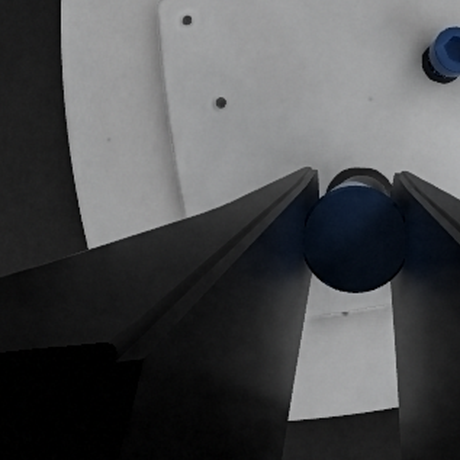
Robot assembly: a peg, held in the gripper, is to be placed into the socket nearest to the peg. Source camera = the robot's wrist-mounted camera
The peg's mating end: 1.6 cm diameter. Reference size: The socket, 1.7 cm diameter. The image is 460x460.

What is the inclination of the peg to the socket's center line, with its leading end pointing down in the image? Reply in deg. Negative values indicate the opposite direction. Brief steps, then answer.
Leading end at (352, 211)
30 mm back along its center line: (354, 225)
If it were straight, that would be at (355, 236)
The difference has a component of 10.6 px up in the image
At about 5.04 px/mm, that's 10.6 / 5.04 = 2.1 mm
Its rear end leans asin(2.1 / 30) = 4° that way, so its leading end points down in the image
Answer: 4
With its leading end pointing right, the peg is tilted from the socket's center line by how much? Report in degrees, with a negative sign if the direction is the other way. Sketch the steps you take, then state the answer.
Leading end at (352, 211)
30 mm back along its center line: (354, 225)
If it were straight, that would be at (355, 236)
The difference has a component of 1.8 px left
At about 5.17 px/mm, that's 1.8 / 5.17 = 0.3 mm
Its rear end leans asin(0.3 / 30) = 1° that way, so its leading end points right
Answer: 1
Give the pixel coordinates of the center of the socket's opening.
(361, 204)
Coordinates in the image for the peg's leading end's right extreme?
(382, 211)
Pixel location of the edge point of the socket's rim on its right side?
(389, 204)
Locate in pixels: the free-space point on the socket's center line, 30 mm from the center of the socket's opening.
(366, 222)
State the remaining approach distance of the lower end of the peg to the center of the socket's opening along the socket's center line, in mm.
Unclear from nearly end-on: roughly 10 to 23 mm. A look from the side would help.
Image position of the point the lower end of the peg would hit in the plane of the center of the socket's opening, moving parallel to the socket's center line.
(351, 204)
